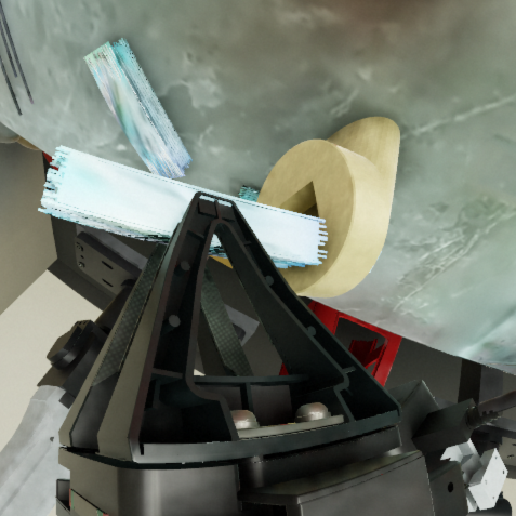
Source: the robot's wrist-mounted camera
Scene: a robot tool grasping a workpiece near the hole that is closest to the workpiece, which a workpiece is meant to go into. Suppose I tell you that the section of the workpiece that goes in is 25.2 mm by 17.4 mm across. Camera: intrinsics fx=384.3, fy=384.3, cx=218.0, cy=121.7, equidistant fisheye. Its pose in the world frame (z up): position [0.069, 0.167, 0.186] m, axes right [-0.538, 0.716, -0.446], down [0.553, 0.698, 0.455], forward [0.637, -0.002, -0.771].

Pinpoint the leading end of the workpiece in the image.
(305, 246)

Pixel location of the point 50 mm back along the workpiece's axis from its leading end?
(190, 221)

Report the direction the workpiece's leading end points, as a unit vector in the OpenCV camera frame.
[0.87, 0.32, 0.38]

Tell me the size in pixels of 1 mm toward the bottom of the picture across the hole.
2.3

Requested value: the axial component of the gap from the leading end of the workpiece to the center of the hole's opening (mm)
1 mm

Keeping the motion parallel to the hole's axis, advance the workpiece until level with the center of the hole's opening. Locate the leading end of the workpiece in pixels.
(308, 246)

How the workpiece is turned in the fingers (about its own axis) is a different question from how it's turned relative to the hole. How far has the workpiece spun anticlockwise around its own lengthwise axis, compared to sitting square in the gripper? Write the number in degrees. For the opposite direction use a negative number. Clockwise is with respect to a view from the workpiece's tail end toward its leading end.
-23

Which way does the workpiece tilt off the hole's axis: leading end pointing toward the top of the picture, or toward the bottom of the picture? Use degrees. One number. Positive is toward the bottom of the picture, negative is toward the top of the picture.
-1

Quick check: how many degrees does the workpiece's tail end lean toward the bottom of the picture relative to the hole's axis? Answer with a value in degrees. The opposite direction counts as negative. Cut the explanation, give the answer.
1

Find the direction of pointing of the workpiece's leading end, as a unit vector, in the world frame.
[-0.05, 0.84, -0.54]

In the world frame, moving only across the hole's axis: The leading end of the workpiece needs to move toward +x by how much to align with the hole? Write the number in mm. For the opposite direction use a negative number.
5

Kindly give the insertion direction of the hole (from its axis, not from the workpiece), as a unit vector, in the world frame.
[-0.04, 0.85, -0.53]

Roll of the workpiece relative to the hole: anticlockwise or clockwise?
Clockwise

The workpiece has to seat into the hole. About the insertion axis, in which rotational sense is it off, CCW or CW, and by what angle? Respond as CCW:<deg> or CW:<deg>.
CW:18

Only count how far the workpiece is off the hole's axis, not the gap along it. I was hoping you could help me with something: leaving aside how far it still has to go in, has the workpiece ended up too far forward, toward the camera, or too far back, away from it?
forward

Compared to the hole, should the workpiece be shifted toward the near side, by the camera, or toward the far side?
Toward the far side, 13 mm.

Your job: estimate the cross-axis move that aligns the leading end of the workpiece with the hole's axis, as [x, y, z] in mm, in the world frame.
[5.4, -8.8, -14.5]

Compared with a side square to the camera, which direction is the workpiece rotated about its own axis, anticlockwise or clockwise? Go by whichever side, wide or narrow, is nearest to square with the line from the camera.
Anticlockwise

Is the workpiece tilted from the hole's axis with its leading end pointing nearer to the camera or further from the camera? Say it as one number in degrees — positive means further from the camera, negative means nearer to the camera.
0
